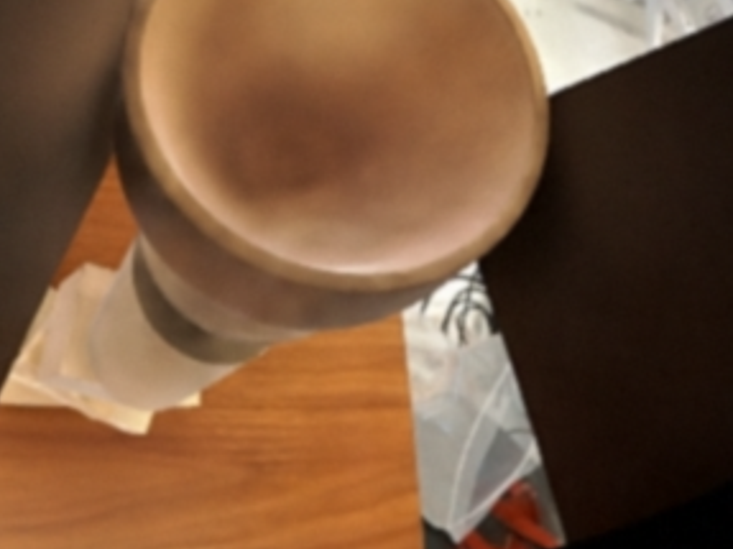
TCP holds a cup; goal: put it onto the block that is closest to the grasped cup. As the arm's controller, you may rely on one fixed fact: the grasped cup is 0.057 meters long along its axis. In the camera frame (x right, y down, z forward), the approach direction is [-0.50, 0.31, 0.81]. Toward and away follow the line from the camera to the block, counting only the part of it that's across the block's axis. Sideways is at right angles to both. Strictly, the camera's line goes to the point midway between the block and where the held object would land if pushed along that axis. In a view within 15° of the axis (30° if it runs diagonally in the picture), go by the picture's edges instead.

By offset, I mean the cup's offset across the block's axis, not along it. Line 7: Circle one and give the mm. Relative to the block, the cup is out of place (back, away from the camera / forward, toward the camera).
Back, away from the camera, 8 mm
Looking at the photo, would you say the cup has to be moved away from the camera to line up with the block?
No
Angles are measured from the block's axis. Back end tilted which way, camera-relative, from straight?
Toward the camera.
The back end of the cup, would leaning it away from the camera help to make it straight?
Yes
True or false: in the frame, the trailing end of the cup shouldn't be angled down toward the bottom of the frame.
False
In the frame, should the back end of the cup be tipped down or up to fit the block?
down
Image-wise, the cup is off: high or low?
High
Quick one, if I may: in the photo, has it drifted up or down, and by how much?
Up, 5 mm
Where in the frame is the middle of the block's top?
(218, 275)
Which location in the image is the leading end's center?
(260, 224)
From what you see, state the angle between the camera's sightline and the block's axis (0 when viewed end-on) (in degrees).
28
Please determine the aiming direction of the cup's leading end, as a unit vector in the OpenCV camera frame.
[-0.19, 0.33, 0.92]
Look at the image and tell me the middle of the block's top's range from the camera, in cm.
13.3 cm
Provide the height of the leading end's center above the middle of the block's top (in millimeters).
7
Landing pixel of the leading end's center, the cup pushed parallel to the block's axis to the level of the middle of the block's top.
(240, 234)
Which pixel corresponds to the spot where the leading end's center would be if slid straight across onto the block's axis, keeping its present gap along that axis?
(238, 266)
